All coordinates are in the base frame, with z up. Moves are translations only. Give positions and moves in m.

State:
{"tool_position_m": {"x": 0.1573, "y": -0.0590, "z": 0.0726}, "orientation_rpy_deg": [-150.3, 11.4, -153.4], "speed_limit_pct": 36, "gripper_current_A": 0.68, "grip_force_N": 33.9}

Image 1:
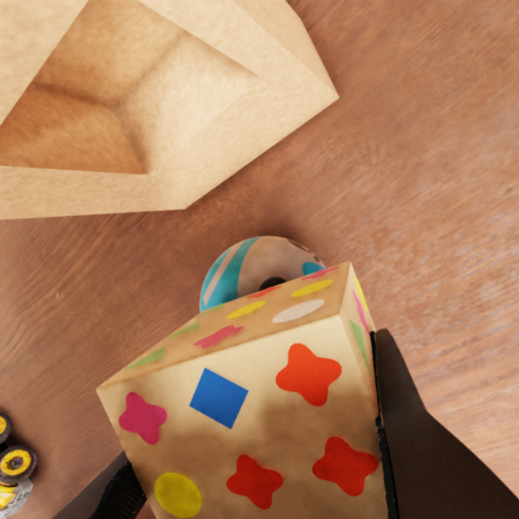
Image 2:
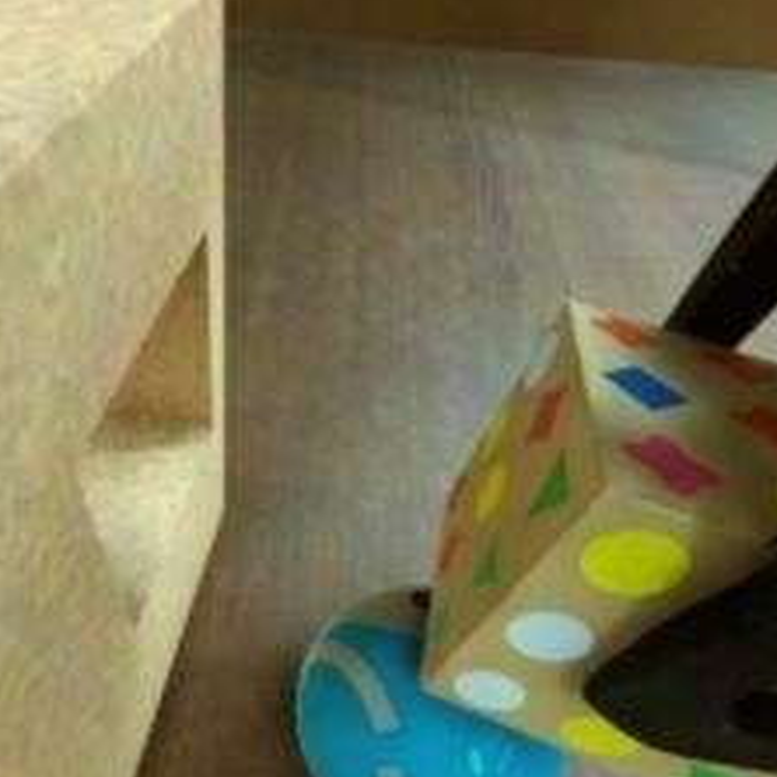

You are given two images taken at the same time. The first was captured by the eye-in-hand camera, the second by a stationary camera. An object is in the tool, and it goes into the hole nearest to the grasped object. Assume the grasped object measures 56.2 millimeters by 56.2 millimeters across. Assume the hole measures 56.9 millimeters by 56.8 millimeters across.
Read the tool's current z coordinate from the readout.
0.0726

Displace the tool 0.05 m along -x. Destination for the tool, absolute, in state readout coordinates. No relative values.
{"x": 0.1073, "y": -0.0590, "z": 0.0726}
